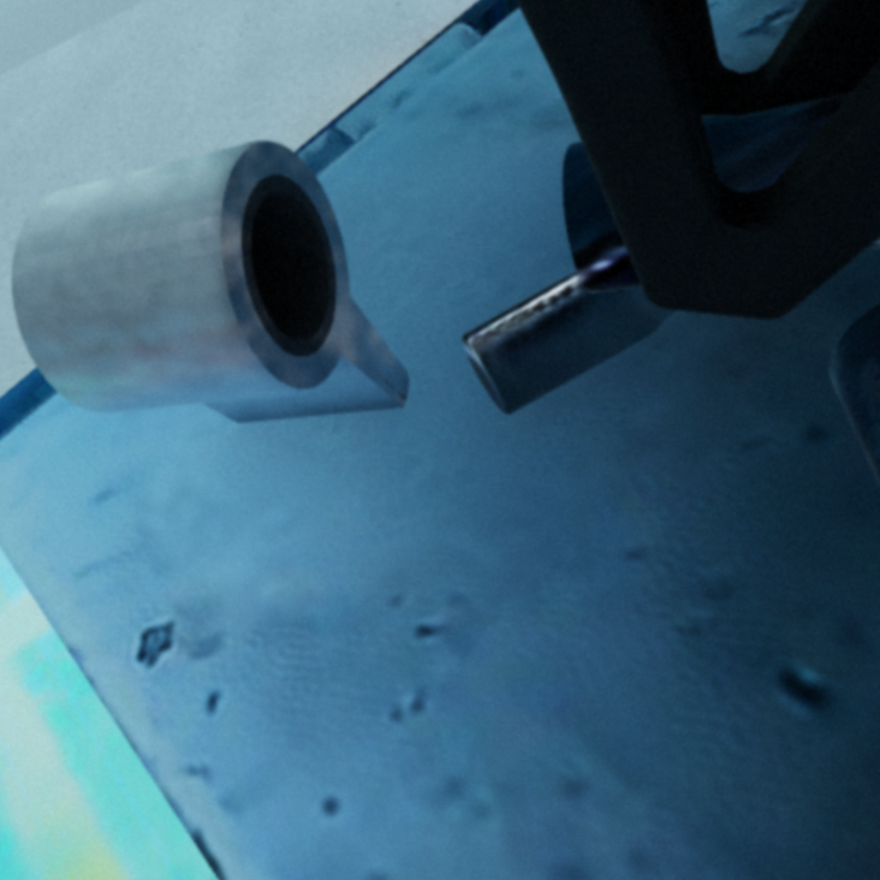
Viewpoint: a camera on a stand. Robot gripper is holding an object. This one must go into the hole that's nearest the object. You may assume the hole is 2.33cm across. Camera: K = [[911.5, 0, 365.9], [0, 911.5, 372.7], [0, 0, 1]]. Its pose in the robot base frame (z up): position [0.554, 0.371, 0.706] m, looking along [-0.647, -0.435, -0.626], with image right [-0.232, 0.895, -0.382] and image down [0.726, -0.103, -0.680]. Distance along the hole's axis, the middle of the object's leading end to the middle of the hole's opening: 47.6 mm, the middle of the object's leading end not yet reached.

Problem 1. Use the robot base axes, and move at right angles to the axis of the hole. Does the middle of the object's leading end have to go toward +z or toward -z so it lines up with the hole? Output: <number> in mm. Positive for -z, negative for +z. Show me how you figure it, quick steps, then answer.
Move toward the bottom of the picture ≈ -0.6 mm, along [0.59, 0.00, -0.81]
Move further from the camera ≈ 13.0 mm, along [-0.81, 0.00, -0.59]
z: -0.6 × -0.81 + 13.0 × -0.59 = -7.2 mm
=> +7.2

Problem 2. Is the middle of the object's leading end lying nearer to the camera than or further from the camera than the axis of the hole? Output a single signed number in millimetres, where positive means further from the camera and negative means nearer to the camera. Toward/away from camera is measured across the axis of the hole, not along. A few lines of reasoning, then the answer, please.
Leading end at (581, 219), hole at (293, 266)
Gap along the axis ≈ 47.6 mm
Pushed straight in, it lands at (249, 277)
Its miss has a component of 44.7 px nearer to the camera
Scale that way ≈ 3.43 px/mm
Offset = 44.7 / 3.43 = 13.0 mm
=> -13.0

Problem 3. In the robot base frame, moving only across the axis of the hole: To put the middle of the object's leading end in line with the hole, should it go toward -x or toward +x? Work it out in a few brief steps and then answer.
Move toward the bottom of the picture ≈ -0.6 mm, along [0.59, 0.00, -0.81]
Move further from the camera ≈ 13.0 mm, along [-0.81, 0.00, -0.59]
x: -0.6 × 0.59 + 13.0 × -0.81 = -10.9 mm
=> -x

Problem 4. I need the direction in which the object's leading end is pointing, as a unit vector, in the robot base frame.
[-0.02, -1.00, -0.01]

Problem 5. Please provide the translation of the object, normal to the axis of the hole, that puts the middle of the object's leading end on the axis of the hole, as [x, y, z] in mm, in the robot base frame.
[-10.9, 0.0, -7.2]

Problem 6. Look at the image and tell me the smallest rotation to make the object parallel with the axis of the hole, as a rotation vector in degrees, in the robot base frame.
[0, 0, 1]

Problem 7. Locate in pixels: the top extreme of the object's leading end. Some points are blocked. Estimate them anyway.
(571, 143)

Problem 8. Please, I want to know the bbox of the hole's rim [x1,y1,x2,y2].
[251, 191, 329, 340]

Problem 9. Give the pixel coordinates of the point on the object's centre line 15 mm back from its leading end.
(714, 196)

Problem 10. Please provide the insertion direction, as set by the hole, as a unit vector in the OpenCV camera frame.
[-0.89, 0.10, 0.44]

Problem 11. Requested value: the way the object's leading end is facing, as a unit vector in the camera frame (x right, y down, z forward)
[-0.89, 0.09, 0.45]

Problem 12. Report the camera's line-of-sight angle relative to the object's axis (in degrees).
78°

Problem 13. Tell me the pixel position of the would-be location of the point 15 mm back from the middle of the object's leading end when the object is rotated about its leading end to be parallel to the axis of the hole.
(714, 195)

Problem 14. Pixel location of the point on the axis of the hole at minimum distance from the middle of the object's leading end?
(601, 211)
